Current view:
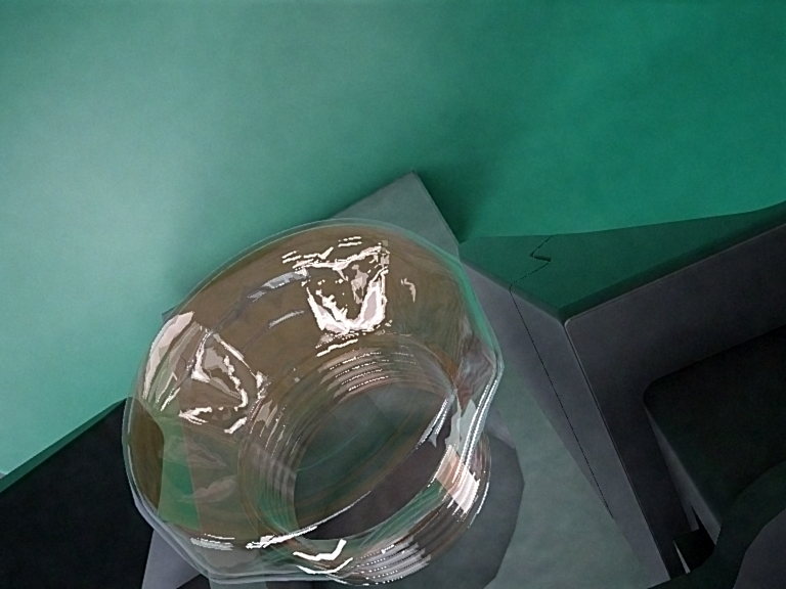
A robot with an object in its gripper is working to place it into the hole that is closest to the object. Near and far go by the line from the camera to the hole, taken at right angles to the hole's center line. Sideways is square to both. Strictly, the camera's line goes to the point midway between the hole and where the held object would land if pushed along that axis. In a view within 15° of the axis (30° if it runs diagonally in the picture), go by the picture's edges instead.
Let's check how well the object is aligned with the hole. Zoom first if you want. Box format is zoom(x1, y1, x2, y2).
zoom(150, 109, 630, 589)
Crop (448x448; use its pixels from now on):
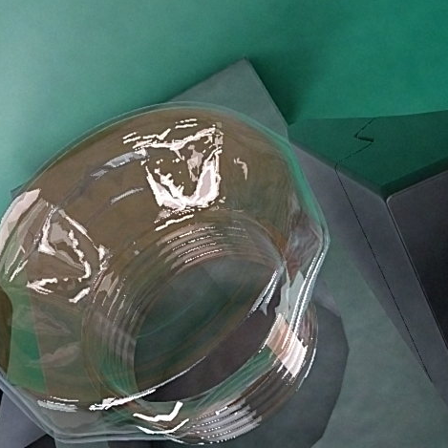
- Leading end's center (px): (217, 340)
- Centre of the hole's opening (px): (216, 360)
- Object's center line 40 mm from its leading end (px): (129, 240)
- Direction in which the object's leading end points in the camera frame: [0.37, 0.59, 0.72]
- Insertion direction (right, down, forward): [0.38, 0.57, 0.73]
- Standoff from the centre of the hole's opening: 1.7 mm
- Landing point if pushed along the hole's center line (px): (220, 343)
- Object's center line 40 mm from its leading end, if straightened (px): (127, 246)
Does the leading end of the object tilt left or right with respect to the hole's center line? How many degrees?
Left, 1°
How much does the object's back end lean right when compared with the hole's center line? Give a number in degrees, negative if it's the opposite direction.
+1
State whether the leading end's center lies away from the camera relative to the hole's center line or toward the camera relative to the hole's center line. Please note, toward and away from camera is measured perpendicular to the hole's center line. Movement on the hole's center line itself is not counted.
Away
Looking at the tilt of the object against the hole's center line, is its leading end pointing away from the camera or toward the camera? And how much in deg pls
Toward, 1°
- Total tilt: 2°
